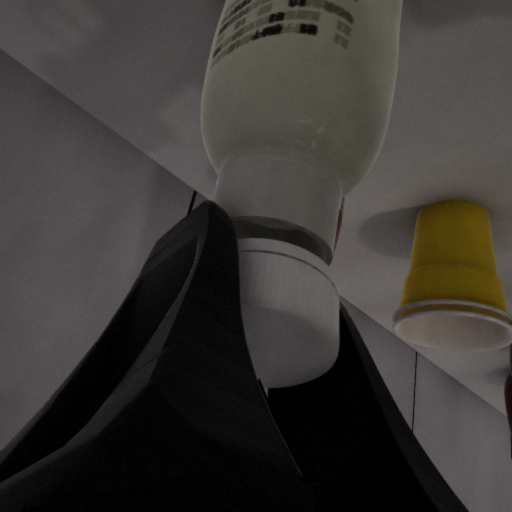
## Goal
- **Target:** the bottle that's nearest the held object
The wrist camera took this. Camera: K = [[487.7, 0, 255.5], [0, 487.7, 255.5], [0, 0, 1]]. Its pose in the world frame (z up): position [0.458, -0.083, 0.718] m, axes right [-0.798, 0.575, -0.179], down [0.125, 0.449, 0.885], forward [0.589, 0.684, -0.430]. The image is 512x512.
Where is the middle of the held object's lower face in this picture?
(260, 291)

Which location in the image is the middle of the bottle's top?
(267, 250)

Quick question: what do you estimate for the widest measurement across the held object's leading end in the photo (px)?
155 px

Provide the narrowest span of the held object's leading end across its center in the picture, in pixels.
94 px

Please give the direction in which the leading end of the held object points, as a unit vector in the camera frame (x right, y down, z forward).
[0.08, -0.75, 0.66]

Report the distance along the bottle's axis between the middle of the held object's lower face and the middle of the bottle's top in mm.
10.6 mm

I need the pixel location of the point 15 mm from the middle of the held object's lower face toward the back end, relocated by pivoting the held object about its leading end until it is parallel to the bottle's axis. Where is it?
(249, 348)

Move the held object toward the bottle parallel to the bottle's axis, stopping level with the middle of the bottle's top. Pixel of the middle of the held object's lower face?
(267, 254)

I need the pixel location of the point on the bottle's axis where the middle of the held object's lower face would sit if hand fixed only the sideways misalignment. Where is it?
(260, 287)

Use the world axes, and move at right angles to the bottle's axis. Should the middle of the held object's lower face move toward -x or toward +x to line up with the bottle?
-x

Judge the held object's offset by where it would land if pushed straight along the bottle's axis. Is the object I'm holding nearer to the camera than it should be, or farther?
It's farther than it should be.

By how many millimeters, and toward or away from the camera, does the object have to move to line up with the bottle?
2.4 mm toward the camera.

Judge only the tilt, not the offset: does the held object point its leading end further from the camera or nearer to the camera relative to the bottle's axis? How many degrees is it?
further, 16°

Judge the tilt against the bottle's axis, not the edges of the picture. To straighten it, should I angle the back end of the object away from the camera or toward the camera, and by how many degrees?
Away from the camera, 16 degrees

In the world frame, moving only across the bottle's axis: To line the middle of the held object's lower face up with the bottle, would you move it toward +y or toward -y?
-y

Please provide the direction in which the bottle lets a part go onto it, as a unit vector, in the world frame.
[0.00, 0.00, -1.00]

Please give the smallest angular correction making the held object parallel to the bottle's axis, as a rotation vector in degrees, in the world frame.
[-9, 13, 0]

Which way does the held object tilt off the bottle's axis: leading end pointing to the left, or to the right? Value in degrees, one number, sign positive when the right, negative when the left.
-4

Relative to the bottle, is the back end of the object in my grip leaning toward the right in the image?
Yes
